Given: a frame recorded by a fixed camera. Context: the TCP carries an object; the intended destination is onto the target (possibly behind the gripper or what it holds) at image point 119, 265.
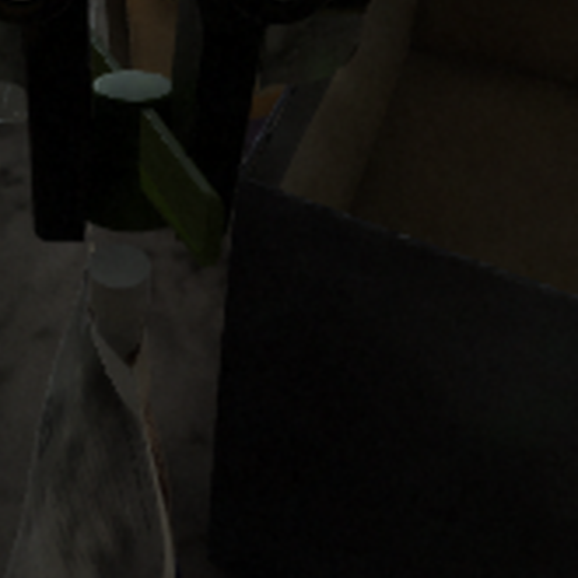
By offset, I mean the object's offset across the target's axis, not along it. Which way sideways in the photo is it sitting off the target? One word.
right
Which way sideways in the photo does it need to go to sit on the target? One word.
left
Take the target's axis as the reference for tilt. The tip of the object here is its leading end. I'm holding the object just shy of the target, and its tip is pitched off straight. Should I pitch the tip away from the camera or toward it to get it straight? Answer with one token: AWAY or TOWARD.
AWAY
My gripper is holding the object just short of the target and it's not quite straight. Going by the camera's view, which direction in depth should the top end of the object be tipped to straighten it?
Toward the camera
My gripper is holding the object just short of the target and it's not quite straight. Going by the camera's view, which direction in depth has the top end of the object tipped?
Away from the camera
